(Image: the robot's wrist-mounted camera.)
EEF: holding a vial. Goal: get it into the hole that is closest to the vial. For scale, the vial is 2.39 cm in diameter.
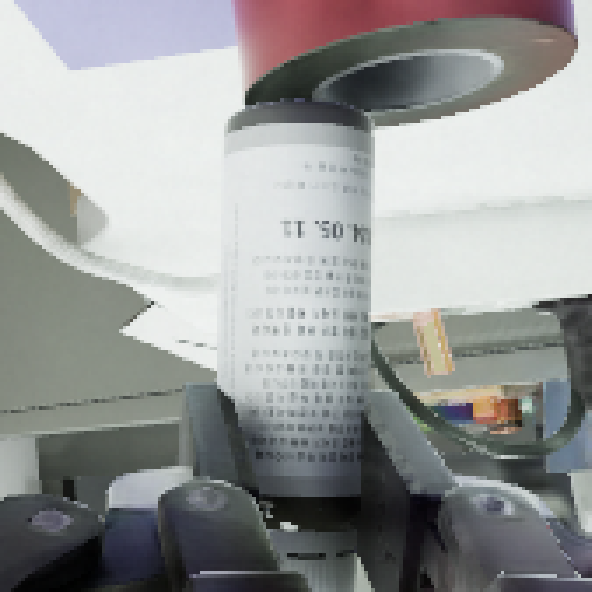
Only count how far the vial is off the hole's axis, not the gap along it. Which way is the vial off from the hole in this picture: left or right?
left

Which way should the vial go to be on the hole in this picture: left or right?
right

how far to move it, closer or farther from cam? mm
farther, 4.3 mm

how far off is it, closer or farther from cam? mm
closer, 4.3 mm

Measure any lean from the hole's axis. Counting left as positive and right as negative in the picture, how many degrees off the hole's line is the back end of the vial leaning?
7°

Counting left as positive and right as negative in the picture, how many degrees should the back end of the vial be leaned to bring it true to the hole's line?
-7°
